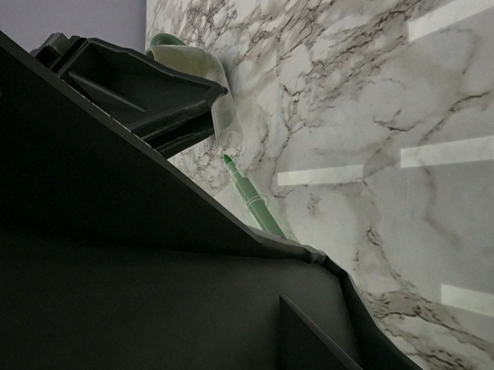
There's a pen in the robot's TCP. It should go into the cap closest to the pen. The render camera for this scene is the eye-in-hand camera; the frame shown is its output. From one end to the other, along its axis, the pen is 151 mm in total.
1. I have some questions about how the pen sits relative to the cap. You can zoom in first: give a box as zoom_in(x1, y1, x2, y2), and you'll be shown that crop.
zoom_in(160, 100, 270, 210)
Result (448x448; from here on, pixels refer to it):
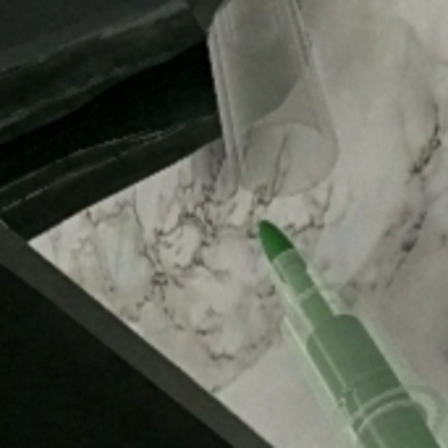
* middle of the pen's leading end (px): [261, 221]
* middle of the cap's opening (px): [284, 158]
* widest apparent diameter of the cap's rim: 91 px
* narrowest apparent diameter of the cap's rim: 65 px
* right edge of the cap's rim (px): [329, 148]
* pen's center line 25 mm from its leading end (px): [381, 412]
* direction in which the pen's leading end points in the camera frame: [-0.42, -0.65, 0.63]
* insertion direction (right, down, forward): [-0.20, -0.77, 0.61]
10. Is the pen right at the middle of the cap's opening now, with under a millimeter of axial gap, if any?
no
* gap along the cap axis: 8.0 mm
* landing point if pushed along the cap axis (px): [248, 160]
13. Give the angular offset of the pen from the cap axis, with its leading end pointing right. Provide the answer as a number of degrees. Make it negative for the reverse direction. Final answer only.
-14
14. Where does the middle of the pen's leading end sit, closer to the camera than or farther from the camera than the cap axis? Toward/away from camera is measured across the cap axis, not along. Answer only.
closer
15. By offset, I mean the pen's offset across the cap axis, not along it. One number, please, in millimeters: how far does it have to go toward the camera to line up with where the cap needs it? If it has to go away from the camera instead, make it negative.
-0.8 mm
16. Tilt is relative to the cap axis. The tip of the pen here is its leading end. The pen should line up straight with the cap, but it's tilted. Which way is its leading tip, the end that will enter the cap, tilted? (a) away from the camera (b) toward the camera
a
